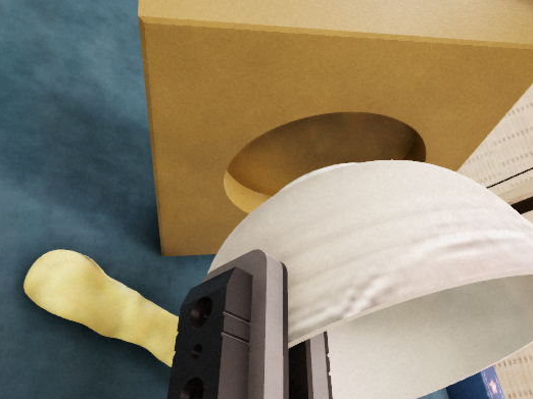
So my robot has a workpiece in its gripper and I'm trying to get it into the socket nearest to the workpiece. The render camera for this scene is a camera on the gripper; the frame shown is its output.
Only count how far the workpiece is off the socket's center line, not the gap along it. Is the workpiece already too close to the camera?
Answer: Yes
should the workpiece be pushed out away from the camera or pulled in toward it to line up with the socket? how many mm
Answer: pushed out away from the camera, 18 mm
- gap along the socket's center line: 2.4 cm
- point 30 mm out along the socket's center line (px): [338, 242]
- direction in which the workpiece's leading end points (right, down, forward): [-0.28, -0.78, 0.57]
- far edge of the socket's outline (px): [334, 219]
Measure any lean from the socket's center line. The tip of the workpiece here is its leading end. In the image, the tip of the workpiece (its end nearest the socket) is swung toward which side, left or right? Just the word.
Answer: left
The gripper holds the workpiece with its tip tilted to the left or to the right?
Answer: The tip is tilted to the left.
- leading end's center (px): [328, 208]
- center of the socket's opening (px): [326, 177]
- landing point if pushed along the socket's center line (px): [318, 155]
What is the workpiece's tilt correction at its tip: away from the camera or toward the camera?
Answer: The tip needs 5.0° toward the camera.
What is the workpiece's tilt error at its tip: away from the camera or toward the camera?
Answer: The tip is off by 5.0° away from the camera.
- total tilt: 9.7 degrees
